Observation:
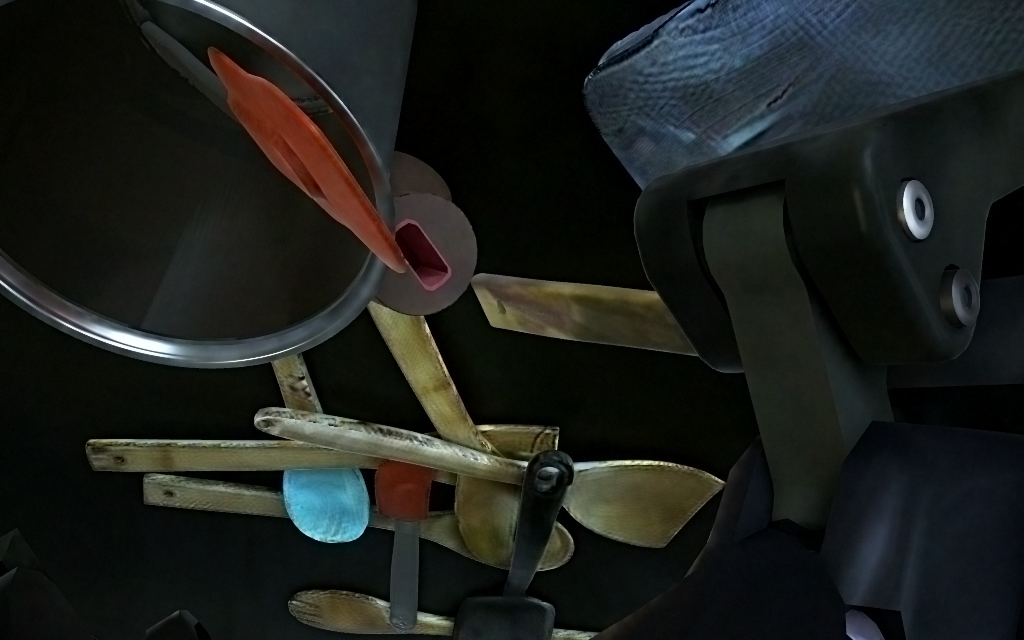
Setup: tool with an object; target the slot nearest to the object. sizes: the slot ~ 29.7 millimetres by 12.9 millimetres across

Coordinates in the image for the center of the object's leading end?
(485, 299)
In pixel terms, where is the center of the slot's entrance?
(420, 254)
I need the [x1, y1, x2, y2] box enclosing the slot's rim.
[392, 223, 447, 286]
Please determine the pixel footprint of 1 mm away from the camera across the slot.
2.2
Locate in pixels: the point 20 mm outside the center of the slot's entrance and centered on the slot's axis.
(437, 258)
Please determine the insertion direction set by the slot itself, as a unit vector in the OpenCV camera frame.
[-0.42, -0.15, 0.89]
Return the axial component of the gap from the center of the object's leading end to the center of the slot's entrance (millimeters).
22.4 mm
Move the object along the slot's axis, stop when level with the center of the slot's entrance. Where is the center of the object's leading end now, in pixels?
(465, 293)
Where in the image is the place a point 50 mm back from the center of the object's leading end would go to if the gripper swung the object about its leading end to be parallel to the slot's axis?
(538, 316)
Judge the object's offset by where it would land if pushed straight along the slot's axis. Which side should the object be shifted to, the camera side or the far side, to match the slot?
The camera side, 25.2 mm.
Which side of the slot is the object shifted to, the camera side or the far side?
The far side, 25.2 mm.
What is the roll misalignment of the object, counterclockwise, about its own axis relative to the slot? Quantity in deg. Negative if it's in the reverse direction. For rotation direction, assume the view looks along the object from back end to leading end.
-11
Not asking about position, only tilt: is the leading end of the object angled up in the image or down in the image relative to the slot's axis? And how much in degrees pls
Down, 5°
